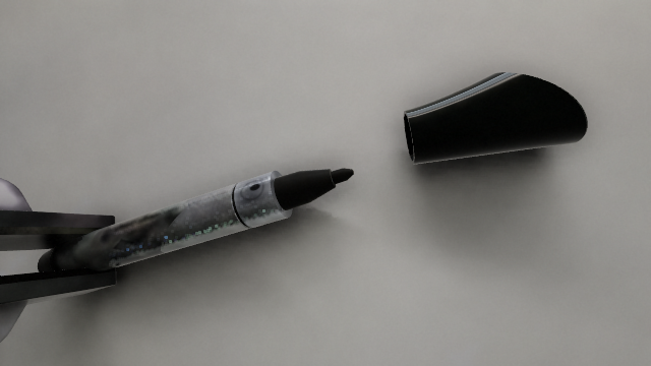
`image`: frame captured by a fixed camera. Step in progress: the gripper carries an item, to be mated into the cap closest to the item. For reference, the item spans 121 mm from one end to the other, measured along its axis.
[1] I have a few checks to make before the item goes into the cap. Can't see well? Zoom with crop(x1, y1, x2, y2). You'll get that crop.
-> crop(210, 50, 420, 260)
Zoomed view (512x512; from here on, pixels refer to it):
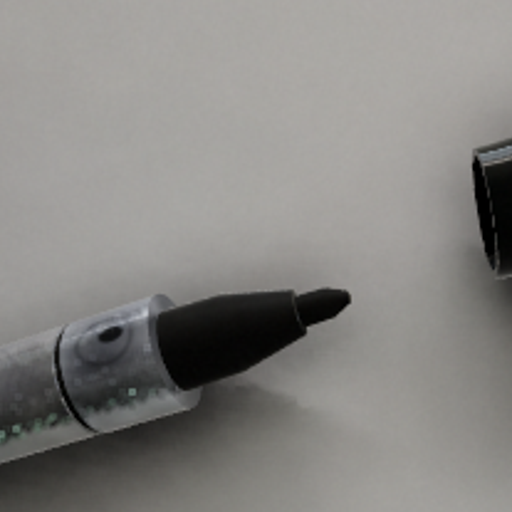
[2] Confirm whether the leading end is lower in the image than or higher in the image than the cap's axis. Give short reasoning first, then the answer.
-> Leading end at (351, 295), cap at (484, 214)
Gap along the axis ≈ 17.2 mm
Pushed straight in, it lands at (495, 269)
Its miss has a component of 56.4 px down in the image
Scale that way ≈ 8.48 px/mm
Offset = 56.4 / 8.48 = 6.7 mm
Final answer: lower
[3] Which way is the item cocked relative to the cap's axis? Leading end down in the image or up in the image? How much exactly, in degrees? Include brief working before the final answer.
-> Leading end at (351, 295)
50 mm back along its center line: (5, 403)
If it were straight, that would be at (2, 359)
The difference has a component of 43.1 px down in the image
At about 7.15 px/mm, that's 43.1 / 7.15 = 6.0 mm
Its tail end leans asin(6.0 / 50) = 7° that way, so its leading end points up in the image
Final answer: up, 7°
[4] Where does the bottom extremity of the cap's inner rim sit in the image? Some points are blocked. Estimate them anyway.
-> (494, 270)
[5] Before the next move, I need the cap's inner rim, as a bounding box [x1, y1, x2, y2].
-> [473, 156, 496, 270]
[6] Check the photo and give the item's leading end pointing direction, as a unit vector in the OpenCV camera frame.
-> [0.94, -0.29, -0.19]
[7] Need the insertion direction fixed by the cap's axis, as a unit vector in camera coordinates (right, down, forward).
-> [0.96, -0.17, -0.22]
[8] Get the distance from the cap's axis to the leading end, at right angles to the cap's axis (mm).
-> 6.9 mm
